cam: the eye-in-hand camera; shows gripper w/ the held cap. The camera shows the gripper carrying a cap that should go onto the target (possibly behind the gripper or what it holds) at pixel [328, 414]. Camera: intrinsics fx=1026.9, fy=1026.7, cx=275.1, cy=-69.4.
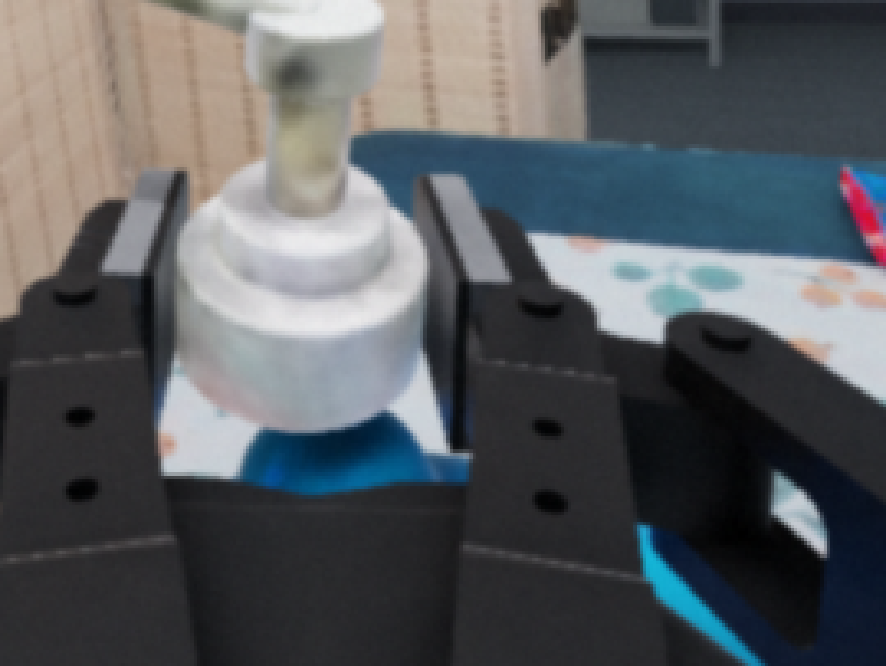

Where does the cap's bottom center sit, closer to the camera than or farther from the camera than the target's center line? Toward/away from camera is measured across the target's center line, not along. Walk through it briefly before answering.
Bottom at [296, 339], target at [328, 414]
Gap along the axis ≈ 8.6 mm
Pushed straight on, it lands at [301, 391]
Its miss has a component of 25.0 px farther from the camera
Scale that way ≈ 4.33 px/mm
Offset = 25.0 / 4.33 = 5.8 mm
Answer: Farther
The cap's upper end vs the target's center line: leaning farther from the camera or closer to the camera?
Closer
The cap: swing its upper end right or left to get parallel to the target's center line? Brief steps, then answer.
Bottom at [296, 339]
50 mm back along its center line: [315, 28]
If it were straight, that would be at [266, 10]
The difference has a component of 46.4 px right
At about 7.41 px/mm, that's 46.4 / 7.41 = 6.3 mm
Its upper end leans asin(6.3 / 50) = 7° that way, so its bottom points left
Answer: Left
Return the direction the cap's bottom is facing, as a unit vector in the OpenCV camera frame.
[-0.04, 0.94, 0.32]
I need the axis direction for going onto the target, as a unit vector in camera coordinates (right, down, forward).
[0.09, 0.98, 0.18]
